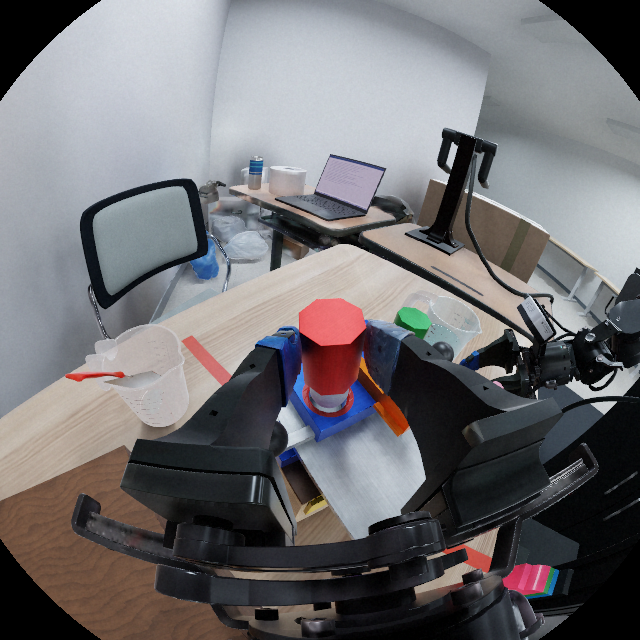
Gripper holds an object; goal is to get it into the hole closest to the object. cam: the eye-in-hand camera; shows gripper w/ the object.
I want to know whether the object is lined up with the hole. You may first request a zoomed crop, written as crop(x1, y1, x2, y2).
crop(260, 280, 430, 450)
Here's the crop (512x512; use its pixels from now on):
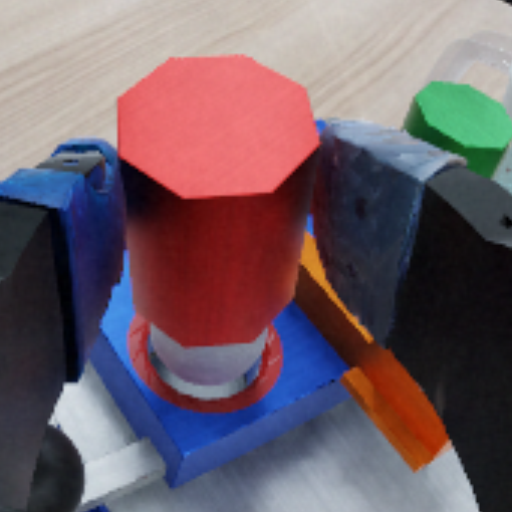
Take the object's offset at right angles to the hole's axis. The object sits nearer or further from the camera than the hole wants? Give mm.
Nearer, 2.6 mm.
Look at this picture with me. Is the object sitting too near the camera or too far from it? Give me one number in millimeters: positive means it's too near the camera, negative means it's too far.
+2.6 mm
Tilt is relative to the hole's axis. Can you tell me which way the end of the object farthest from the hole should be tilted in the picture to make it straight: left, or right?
Right
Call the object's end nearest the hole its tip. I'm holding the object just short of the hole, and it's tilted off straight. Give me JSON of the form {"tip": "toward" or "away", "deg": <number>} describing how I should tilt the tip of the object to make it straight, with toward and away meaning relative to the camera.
{"tip": "toward", "deg": 9}
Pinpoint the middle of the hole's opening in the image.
[206, 345]
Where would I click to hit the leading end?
[208, 342]
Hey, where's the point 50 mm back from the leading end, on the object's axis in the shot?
[214, 182]
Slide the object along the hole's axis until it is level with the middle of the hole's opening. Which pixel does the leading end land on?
[203, 355]
